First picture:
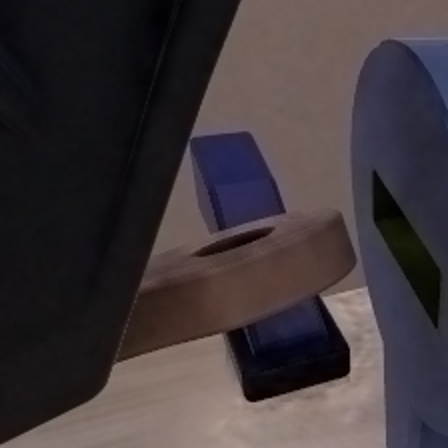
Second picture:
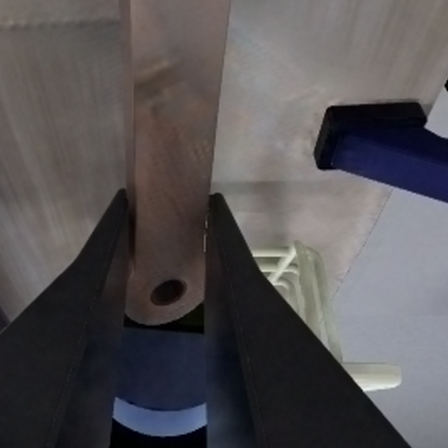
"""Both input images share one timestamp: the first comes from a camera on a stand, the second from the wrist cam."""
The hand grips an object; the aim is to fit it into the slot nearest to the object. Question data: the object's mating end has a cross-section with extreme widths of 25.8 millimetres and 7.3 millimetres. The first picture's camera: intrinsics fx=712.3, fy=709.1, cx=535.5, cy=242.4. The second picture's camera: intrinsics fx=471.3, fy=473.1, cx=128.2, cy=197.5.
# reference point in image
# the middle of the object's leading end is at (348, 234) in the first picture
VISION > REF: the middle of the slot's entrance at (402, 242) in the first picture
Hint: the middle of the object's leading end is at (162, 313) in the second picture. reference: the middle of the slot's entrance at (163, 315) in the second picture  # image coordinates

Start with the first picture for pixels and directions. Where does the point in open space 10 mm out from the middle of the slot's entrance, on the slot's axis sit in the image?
(328, 255)
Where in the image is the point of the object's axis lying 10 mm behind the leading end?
(270, 260)
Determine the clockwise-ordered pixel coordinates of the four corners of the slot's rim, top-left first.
(372, 166), (441, 271), (437, 331), (373, 220)
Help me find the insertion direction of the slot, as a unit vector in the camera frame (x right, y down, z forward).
[0.88, -0.16, 0.45]
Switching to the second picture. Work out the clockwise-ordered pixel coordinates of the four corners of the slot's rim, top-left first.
(118, 297), (210, 304), (210, 334), (115, 326)
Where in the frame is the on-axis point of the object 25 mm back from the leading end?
(165, 250)
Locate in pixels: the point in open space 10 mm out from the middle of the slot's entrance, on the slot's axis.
(163, 299)
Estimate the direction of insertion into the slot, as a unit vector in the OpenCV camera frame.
[0.04, 0.63, 0.78]
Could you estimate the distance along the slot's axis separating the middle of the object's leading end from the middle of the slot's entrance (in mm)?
7.4
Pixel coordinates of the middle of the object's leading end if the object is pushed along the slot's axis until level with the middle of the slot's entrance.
(162, 324)
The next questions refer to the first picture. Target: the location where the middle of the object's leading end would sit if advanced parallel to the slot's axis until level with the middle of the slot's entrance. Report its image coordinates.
(403, 225)
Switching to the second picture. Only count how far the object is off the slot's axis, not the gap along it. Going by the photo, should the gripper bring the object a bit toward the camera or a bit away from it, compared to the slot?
A bit away from the camera, 2.8 mm.
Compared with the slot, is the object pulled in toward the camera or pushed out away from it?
Pulled in
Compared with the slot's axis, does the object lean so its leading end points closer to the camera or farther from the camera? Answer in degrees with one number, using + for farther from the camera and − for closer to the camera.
-12
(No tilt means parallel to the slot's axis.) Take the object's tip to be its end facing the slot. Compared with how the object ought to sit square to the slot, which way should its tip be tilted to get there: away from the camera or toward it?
Away from the camera
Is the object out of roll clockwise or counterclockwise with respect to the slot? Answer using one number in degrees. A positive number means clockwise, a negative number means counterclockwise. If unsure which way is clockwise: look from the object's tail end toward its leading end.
-24
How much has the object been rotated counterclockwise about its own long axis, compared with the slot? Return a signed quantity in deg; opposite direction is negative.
+24
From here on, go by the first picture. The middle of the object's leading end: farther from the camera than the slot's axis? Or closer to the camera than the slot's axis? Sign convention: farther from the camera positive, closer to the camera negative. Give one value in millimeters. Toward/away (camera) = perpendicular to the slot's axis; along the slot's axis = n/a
-1.7
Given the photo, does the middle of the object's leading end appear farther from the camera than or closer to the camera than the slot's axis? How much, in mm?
1.7 mm closer
